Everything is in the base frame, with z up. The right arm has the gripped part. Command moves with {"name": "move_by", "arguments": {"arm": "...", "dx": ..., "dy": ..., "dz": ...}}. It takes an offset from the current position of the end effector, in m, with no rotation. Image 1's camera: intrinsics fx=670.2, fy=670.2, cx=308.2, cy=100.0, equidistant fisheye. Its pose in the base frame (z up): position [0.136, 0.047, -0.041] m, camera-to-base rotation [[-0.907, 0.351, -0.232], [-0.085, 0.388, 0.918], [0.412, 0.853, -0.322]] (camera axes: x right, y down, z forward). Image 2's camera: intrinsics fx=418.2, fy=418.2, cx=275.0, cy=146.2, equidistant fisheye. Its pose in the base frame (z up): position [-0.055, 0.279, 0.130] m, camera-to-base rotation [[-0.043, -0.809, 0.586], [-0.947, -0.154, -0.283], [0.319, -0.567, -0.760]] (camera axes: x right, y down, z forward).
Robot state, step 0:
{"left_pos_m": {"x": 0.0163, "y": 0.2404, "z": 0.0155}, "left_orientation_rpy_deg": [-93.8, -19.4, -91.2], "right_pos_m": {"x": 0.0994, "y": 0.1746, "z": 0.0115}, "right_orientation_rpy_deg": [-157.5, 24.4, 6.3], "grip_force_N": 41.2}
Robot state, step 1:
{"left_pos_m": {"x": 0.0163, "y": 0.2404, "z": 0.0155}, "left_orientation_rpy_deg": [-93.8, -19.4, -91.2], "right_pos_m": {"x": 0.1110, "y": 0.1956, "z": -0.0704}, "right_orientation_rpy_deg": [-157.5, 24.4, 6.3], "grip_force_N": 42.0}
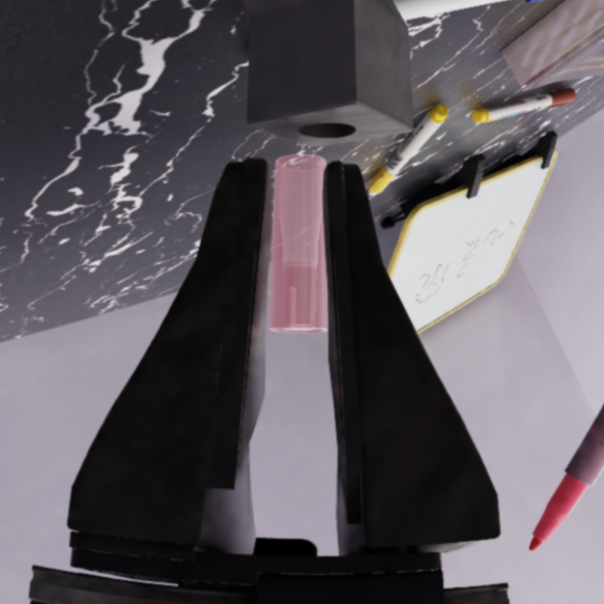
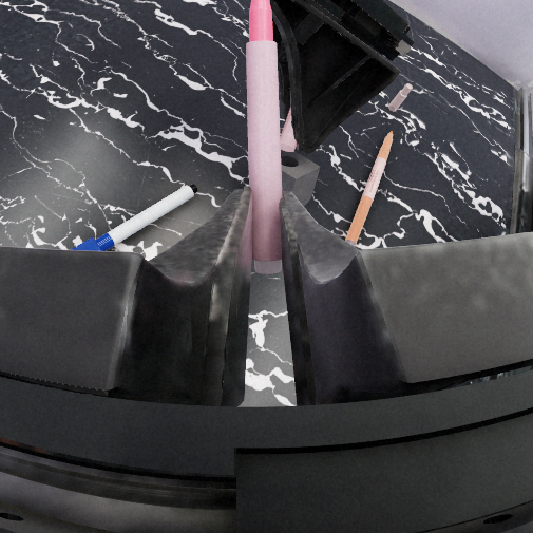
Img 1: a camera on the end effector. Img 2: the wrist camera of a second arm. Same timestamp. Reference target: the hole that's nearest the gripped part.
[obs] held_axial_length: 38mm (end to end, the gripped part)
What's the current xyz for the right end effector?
{"x": 0.1110, "y": 0.1956, "z": -0.0704}
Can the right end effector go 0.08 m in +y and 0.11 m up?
{"name": "move_by", "arguments": {"arm": "right", "dx": 0.0000, "dy": 0.0800, "dz": 0.1100}}
